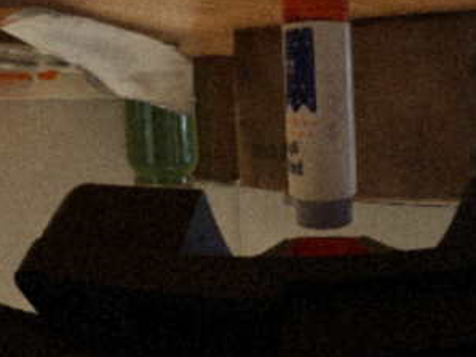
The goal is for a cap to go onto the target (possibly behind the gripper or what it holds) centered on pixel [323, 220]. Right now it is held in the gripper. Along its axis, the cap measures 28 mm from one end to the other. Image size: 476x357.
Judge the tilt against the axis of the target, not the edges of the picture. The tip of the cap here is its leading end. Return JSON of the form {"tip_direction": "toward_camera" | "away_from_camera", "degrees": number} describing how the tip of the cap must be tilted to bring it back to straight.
{"tip_direction": "toward_camera", "degrees": 19}
